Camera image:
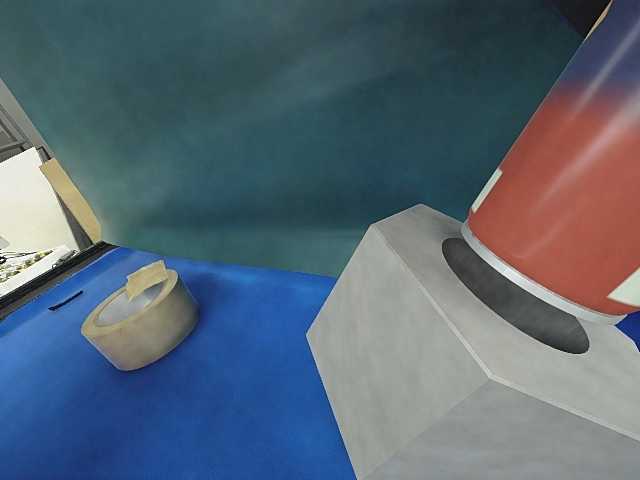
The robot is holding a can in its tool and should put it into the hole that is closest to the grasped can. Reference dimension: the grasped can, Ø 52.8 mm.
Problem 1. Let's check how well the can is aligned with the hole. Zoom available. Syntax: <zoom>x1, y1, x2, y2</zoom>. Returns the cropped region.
<zoom>270, 100, 640, 470</zoom>
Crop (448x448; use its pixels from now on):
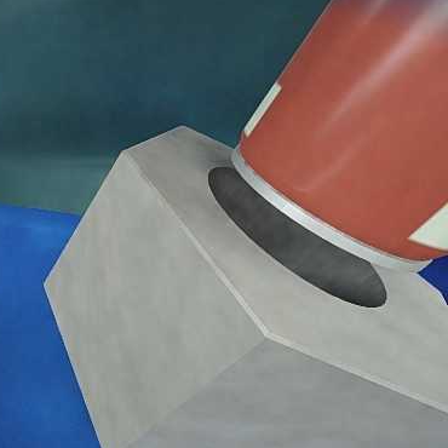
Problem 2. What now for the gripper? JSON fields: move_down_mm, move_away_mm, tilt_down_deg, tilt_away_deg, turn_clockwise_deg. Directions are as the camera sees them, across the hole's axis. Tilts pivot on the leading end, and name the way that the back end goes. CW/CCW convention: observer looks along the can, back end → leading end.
{"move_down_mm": -0.3, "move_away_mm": 0.2, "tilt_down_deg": 4, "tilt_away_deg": 1, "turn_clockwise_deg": 0}
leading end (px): [317, 199]
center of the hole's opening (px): [290, 224]
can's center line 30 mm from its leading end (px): [405, 102]
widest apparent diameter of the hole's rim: 219 px
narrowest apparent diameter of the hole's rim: 62 px
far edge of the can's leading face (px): [333, 184]
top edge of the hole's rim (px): [214, 167]
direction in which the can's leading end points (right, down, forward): [-0.33, 0.81, 0.49]
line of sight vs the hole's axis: 72 degrees
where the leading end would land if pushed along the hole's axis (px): [290, 225]
